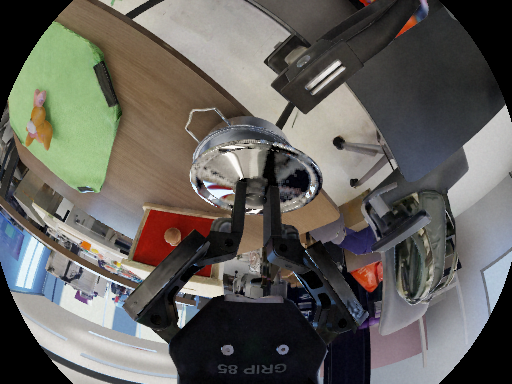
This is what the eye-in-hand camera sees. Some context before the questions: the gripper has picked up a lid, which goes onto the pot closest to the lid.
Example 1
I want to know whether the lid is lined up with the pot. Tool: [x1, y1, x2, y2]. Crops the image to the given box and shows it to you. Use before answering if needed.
[160, 0, 430, 270]
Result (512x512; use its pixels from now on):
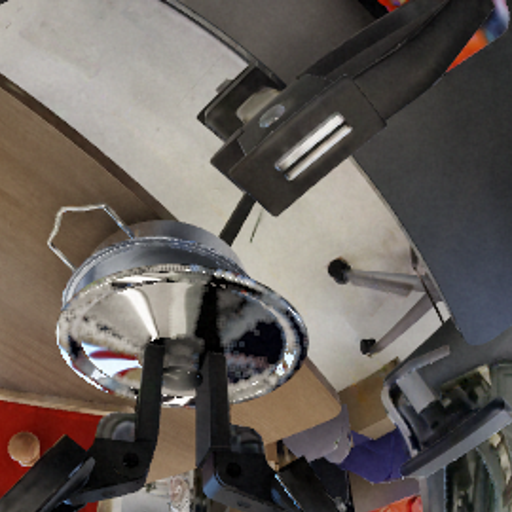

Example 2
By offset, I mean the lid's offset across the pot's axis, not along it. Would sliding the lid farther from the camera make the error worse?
No

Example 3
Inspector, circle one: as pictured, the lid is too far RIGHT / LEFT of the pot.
Right

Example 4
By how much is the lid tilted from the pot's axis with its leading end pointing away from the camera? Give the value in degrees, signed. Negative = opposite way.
-10

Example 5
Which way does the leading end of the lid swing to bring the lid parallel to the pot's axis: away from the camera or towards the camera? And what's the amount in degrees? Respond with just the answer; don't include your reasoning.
10 degrees away
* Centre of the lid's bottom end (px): (181, 351)
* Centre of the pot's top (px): (161, 329)
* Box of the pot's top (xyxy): [61, 238, 265, 389]
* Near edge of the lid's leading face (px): (192, 275)
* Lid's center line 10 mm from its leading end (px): (180, 374)
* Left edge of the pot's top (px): (61, 321)
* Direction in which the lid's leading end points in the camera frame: [0.05, -0.87, 0.50]
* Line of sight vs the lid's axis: 58 degrees
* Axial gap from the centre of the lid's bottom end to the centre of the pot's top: 26.8 mm
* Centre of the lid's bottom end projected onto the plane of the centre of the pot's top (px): (183, 307)
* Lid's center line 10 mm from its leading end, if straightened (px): (180, 371)
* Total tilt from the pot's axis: 10 degrees
